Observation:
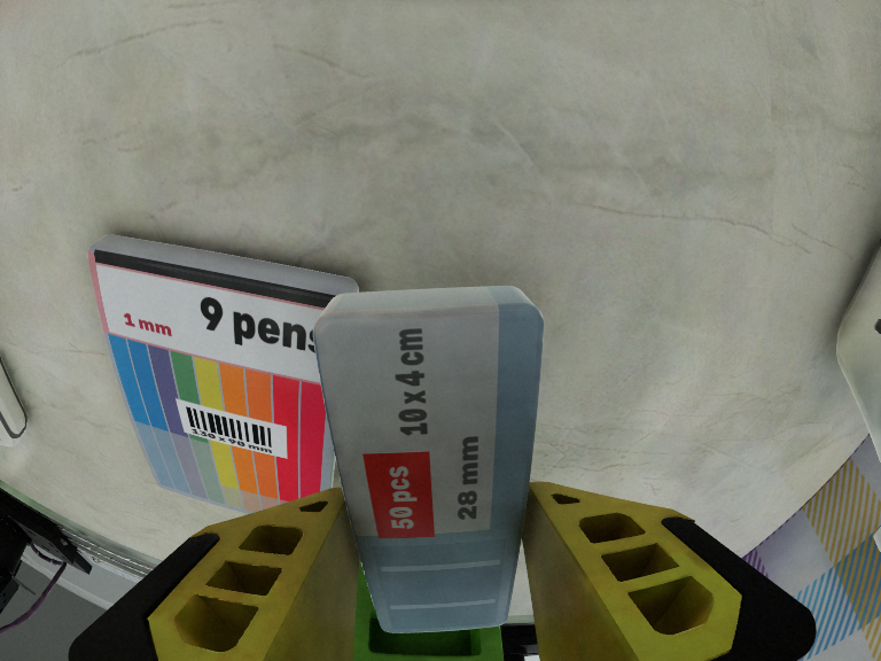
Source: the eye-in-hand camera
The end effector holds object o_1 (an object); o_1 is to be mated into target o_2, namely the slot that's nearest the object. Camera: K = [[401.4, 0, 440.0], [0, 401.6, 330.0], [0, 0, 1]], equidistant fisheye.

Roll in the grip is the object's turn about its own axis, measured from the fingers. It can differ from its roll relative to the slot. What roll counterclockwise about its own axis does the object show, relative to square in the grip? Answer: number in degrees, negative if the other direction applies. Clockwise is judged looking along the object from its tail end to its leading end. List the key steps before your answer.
Across its leading end, its midline runs from (385, 616) to (501, 609)
Square in the fingers, that would run from (385, 615) to (501, 610)
So it's rolled about 2° counterclockwise
Answer: 2
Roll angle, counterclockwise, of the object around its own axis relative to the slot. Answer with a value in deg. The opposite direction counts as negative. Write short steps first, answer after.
Across its leading end, its midline runs from (385, 616) to (501, 609)
Matched to the slot, that would run from (385, 616) to (501, 609)
So it's rolled about 0°
Answer: 0
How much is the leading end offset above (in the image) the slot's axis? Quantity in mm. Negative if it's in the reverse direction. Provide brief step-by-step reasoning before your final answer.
Leading end at (443, 614), slot at (426, 634)
Gap along the axis ≈ 24.8 mm
Pushed straight in, it lands at (426, 631)
Its miss has a component of 3.2 px up in the image
Scale that way ≈ 2.46 px/mm
Offset = 3.2 / 2.46 = 1.3 mm
Answer: 1.3
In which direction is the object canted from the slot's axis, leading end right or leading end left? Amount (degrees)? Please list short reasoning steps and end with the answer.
Leading end at (443, 614)
50 mm back along its center line: (437, 510)
If it were straight, that would be at (500, 551)
The difference has a component of 57.4 px left
At about 4.36 px/mm, that's 57.4 / 4.36 = 13.2 mm
Its tail end leans asin(13.2 / 50) = 15° that way, so its leading end points right
Answer: 15° right
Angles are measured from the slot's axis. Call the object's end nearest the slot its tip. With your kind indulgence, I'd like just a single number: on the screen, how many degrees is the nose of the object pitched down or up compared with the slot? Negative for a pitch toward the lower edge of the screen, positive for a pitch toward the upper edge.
-13°
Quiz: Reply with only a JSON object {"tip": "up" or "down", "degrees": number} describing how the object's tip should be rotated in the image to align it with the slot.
{"tip": "up", "degrees": 13}
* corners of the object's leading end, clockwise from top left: (385, 598), (497, 591), (504, 627), (384, 634)
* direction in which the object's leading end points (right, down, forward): [0.03, 0.94, 0.35]
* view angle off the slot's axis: 18°
